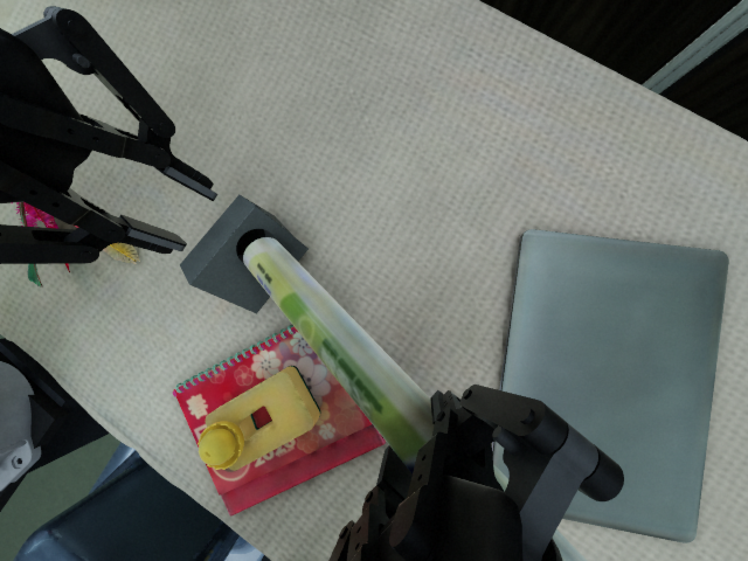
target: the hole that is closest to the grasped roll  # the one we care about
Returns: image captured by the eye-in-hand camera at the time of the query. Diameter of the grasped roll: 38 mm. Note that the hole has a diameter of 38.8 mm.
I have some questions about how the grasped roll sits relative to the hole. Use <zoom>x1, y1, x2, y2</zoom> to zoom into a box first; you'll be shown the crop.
<zoom>200, 210, 350, 360</zoom>
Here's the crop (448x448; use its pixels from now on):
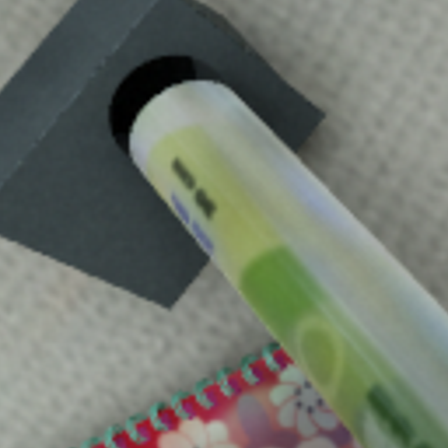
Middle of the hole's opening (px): (173, 113)
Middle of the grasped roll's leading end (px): (186, 129)
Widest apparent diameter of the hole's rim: 125 px
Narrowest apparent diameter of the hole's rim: 111 px
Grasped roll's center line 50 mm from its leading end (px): (267, 220)
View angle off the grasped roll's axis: 43.2 degrees
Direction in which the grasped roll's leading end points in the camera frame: [-0.67, -0.59, 0.46]
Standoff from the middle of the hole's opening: 4.3 mm
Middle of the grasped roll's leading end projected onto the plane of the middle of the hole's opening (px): (181, 124)
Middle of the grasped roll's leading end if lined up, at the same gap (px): (178, 118)
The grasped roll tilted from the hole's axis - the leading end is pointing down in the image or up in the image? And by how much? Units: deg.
Up, 13.4 degrees
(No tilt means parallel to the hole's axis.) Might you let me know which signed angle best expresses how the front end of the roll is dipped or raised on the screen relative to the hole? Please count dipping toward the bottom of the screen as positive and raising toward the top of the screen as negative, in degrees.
-13.4°
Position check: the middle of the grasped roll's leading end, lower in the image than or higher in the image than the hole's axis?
Lower
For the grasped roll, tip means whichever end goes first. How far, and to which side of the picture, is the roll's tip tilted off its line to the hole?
2.9° to the left
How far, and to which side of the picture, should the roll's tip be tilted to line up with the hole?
2.9° to the right
